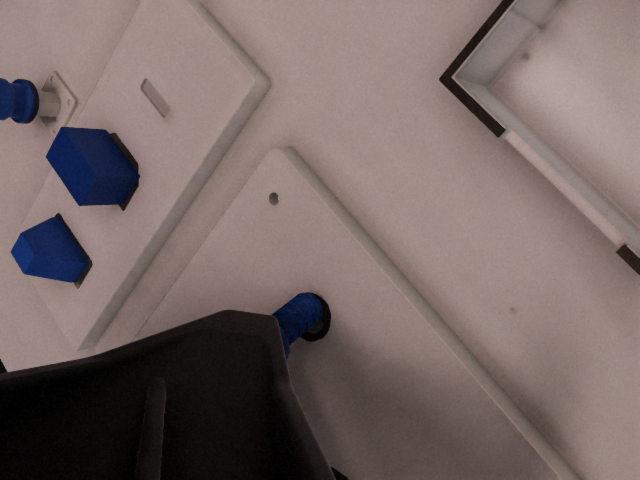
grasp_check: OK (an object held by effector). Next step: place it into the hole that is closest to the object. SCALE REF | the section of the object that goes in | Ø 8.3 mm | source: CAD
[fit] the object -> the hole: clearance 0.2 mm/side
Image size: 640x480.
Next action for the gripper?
Swing the object's back end 15 deg toward the top of the picture, pivoting on its leading end. Move the object 2.5 mm toward the bottom of the picture and 2.1 mm to the far side. Then push it straight in.
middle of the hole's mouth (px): (310, 317)
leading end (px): (308, 307)
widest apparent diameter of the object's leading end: 33 px
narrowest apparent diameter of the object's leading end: 26 px
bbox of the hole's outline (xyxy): [296, 299, 324, 333]
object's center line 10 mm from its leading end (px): (288, 323)
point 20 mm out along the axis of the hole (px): (260, 331)
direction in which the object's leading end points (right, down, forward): [0.47, -0.31, 0.83]
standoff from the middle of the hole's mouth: 2.3 mm
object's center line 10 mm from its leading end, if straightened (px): (284, 313)
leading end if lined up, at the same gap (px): (304, 318)
